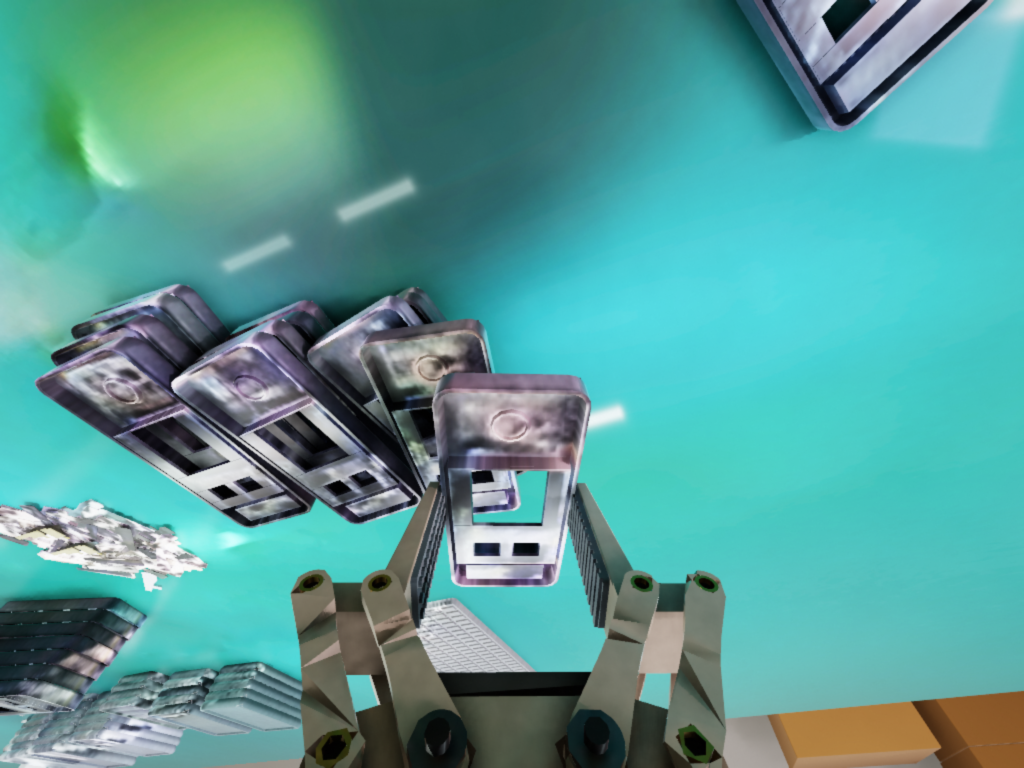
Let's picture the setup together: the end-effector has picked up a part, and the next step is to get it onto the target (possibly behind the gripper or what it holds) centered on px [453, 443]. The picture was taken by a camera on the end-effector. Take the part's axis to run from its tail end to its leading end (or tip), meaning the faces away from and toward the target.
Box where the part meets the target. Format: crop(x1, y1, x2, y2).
crop(260, 250, 710, 700)
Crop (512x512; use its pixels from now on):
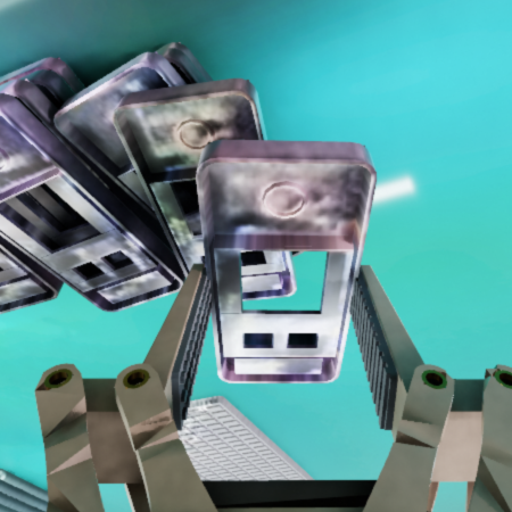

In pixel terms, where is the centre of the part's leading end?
[282, 271]

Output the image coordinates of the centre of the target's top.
[219, 220]

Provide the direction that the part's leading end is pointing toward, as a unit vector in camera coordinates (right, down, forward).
[-0.02, -0.57, 0.82]

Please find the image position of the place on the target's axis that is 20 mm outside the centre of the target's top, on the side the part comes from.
[214, 255]

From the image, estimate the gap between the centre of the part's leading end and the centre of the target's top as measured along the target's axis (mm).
28.6 mm

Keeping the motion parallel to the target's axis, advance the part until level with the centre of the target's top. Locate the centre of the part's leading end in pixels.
[282, 220]

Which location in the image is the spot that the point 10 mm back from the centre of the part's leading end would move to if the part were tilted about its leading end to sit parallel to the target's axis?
[281, 293]

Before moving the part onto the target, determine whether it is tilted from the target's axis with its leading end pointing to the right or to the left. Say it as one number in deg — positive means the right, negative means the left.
0

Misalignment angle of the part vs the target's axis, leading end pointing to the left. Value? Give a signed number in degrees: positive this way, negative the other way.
0

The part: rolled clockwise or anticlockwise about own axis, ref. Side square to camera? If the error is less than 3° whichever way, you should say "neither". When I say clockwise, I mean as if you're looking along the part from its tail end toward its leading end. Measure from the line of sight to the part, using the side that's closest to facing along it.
neither

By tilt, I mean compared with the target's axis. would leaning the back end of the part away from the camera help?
yes

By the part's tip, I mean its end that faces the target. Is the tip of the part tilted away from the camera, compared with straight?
Yes

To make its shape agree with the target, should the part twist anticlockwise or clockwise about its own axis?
Anticlockwise

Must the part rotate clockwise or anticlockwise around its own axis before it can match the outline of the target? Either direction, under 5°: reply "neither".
Anticlockwise
